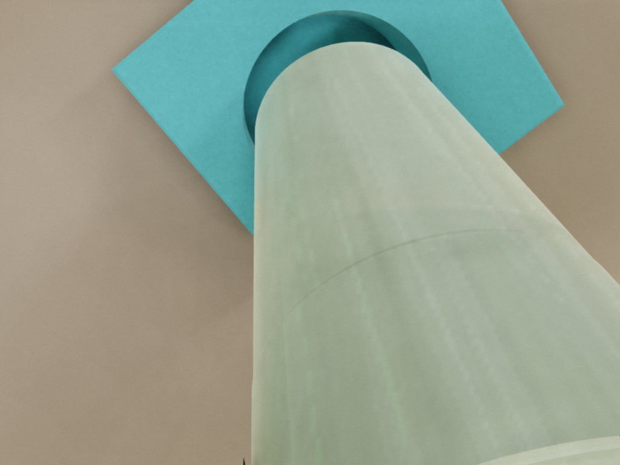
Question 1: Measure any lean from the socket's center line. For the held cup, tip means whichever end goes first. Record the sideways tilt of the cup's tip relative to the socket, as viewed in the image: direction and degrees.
Left, 3.0°
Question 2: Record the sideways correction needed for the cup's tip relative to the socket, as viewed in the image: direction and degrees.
Right, 3.0°
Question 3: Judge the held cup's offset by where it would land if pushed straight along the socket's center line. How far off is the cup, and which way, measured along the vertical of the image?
4.1 mm toward the bottom
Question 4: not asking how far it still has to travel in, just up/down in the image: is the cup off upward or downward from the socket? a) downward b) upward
a
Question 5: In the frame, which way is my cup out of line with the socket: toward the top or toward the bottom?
bottom
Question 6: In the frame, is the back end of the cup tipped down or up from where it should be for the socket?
down
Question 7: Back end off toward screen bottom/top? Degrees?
Toward screen bottom, 21.5°
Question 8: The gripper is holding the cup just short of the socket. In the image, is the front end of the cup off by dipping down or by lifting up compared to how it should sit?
up
